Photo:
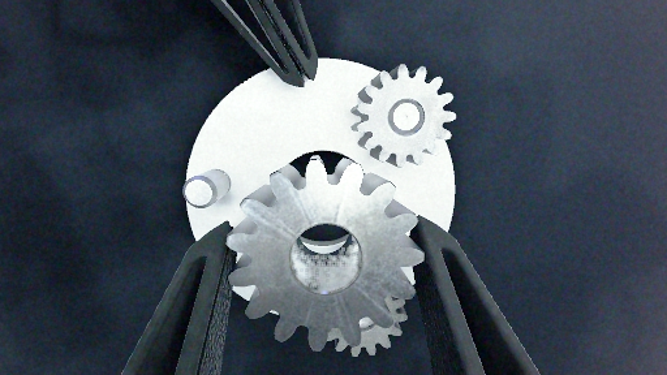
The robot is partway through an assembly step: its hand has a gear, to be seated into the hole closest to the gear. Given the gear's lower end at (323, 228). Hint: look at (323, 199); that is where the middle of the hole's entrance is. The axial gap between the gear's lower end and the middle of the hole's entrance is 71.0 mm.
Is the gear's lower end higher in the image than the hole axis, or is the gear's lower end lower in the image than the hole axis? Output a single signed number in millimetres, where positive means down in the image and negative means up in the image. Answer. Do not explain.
-7

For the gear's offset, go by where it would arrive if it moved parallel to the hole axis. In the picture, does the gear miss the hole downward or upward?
It misses upward in the picture.

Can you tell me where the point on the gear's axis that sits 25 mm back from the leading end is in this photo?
(325, 256)

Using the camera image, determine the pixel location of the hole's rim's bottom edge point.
(323, 246)

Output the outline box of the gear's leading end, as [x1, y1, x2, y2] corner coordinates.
[251, 155, 396, 296]

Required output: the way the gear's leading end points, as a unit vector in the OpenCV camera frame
[-0.04, -0.12, 0.99]

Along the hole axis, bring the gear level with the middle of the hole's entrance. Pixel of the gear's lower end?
(321, 185)
